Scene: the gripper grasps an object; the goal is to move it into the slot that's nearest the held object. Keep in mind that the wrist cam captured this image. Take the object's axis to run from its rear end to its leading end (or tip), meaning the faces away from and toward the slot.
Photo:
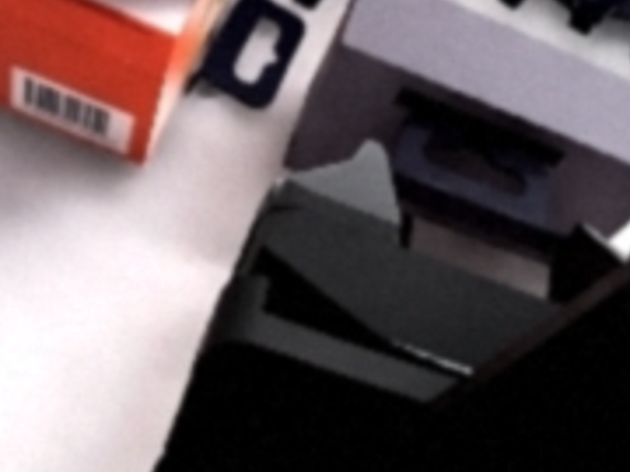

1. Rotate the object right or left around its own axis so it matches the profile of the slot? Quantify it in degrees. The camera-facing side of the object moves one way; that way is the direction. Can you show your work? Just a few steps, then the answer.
Across its leading end, its midline runs from (412, 110) to (544, 163)
Matched to the slot, that would run from (412, 109) to (544, 164)
So it's rolled about 0°
Final answer: 0 deg
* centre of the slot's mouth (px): (480, 128)
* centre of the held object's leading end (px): (479, 137)
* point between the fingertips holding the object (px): (469, 205)
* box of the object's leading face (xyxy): [410, 107, 545, 165]
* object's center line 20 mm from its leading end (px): (468, 198)
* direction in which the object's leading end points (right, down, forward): [0.13, -0.75, 0.64]
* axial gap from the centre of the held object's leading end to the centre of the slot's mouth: 1.0 mm
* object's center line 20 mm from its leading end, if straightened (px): (469, 199)
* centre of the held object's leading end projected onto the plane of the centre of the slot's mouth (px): (479, 134)
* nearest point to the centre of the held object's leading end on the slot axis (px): (480, 131)
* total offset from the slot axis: 2.3 mm
